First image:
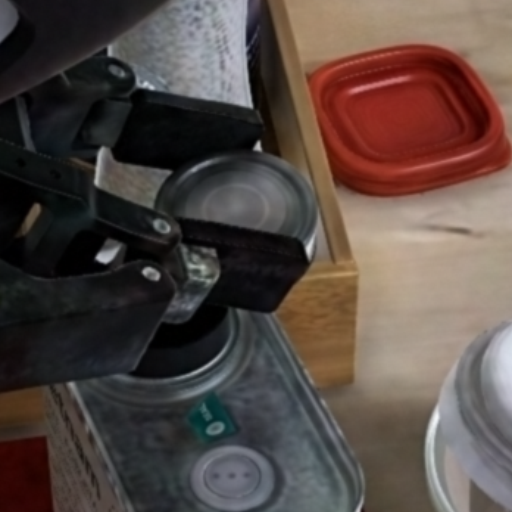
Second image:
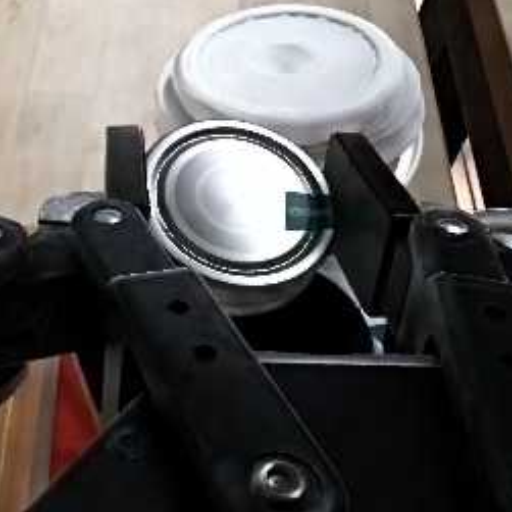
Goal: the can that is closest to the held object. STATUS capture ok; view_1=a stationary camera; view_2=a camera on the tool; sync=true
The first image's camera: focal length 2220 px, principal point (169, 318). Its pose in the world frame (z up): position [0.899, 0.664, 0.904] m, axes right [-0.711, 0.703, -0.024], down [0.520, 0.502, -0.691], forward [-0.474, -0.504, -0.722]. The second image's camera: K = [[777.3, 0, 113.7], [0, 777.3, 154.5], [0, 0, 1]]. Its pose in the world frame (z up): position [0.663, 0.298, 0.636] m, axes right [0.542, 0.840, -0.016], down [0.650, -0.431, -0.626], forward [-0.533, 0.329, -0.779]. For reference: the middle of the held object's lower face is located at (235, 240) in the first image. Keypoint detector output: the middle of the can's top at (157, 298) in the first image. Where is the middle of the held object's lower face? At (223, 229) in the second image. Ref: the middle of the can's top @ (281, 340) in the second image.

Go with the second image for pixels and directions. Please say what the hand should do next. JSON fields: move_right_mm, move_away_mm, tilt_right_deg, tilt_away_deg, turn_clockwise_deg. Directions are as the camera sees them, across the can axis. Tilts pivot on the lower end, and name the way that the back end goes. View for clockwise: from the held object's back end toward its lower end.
{"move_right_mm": 17.2, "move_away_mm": -19.2, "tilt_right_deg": -7, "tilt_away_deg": 0, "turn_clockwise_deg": 0}
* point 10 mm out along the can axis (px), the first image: (156, 271)
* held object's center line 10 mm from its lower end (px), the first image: (235, 216)
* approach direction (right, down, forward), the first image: [0.02, 0.69, 0.72]
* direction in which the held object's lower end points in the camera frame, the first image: [0.03, 0.60, 0.80]
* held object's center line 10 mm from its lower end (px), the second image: (233, 204)
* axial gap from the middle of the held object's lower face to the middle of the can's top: 6.1 mm
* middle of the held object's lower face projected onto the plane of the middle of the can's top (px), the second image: (221, 244)
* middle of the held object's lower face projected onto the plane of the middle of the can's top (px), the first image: (235, 256)
